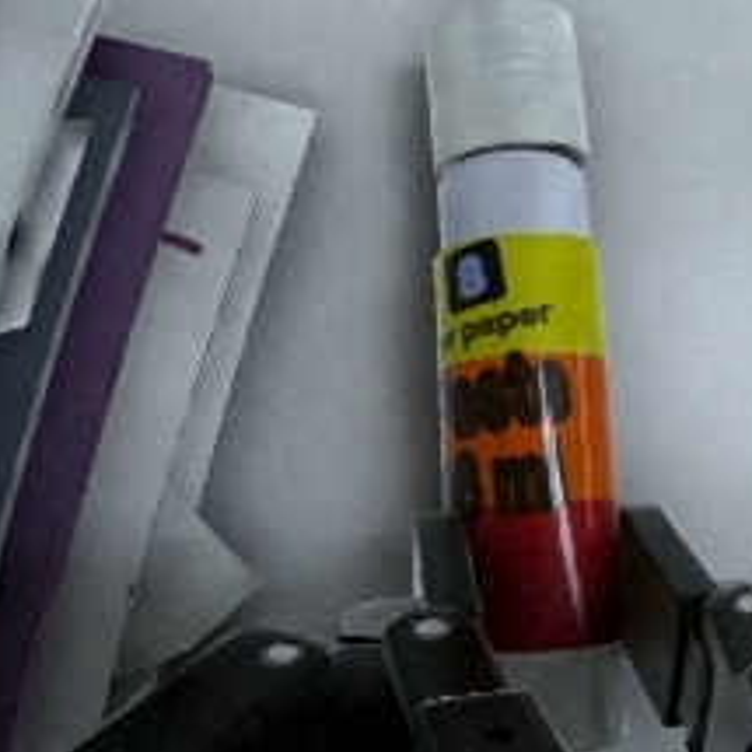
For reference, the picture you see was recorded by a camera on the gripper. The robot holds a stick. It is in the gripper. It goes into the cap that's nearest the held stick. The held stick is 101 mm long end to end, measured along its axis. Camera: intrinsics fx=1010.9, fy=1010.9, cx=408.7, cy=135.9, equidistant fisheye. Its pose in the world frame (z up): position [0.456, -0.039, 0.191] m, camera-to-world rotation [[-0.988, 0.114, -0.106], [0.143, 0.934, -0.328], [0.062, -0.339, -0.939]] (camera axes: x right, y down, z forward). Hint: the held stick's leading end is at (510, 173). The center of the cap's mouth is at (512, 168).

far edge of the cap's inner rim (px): (514, 188)
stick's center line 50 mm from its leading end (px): (527, 446)
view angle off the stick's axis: 70 deg
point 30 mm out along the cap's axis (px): (527, 328)
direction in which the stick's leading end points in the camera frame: [-0.03, -0.92, 0.39]
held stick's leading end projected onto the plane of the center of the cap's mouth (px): (510, 166)
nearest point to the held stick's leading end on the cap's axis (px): (513, 175)
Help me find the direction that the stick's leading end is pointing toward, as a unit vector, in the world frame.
[-0.12, -0.99, -0.05]
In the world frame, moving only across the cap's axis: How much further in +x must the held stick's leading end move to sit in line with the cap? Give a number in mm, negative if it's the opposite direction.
-0.7
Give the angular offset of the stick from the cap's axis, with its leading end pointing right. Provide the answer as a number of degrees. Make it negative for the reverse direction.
1
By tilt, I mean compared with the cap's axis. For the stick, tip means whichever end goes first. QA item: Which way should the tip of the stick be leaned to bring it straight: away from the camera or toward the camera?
The tip should be leaned 3° toward the camera.
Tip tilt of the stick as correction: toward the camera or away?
As correction, the tip should be tilted 3° toward the camera.
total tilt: 4 deg
